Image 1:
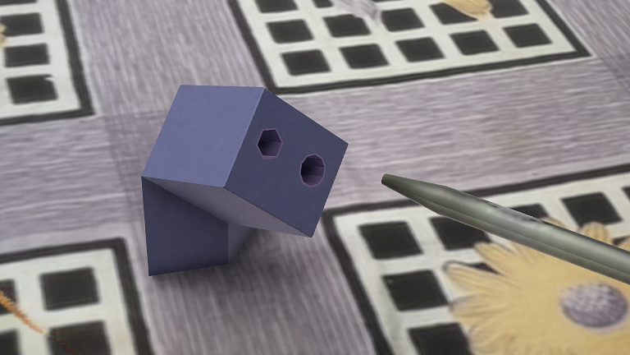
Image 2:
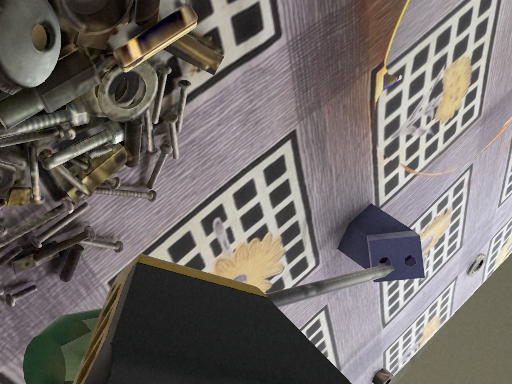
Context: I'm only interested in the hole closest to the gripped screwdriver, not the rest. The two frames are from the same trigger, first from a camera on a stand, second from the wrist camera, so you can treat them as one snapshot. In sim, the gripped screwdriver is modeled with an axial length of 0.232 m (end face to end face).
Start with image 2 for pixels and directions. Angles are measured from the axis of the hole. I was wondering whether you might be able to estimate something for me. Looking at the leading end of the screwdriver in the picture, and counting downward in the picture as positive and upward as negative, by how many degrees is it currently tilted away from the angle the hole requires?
+2°
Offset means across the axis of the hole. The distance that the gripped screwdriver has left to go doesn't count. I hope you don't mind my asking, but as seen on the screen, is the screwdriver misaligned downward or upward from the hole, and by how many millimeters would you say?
Upward, 1.3 mm
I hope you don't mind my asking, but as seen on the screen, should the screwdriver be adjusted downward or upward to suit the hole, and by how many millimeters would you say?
Downward, 1.3 mm
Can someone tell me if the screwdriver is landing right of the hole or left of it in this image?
It's landing right of it.
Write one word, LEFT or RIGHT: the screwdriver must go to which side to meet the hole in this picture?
LEFT
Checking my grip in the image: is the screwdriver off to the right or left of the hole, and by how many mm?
Right, 2.1 mm
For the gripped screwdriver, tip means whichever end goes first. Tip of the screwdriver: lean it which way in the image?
Left
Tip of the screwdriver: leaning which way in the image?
Right
